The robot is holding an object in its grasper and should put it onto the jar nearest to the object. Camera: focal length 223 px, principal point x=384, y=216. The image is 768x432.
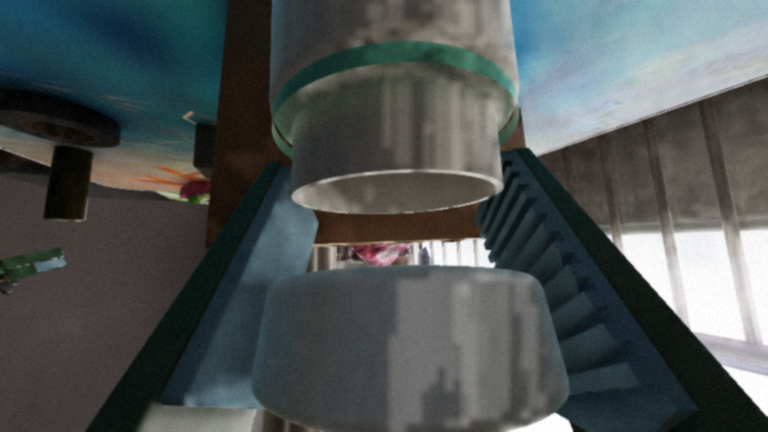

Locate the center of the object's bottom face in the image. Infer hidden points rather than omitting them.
x=399, y=285
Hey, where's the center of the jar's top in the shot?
x=395, y=201
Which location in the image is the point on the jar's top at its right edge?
x=494, y=196
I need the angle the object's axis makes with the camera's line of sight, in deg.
84°
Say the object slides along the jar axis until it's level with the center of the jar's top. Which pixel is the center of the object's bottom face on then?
x=396, y=201
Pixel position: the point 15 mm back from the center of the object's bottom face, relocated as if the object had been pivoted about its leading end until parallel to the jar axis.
x=403, y=360
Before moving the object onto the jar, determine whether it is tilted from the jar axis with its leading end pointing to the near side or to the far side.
far side
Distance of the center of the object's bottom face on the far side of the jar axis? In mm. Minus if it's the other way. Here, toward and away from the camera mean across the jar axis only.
0.3
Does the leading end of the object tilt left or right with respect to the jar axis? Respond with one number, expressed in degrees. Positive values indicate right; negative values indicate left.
0
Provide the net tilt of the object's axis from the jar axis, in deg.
16°
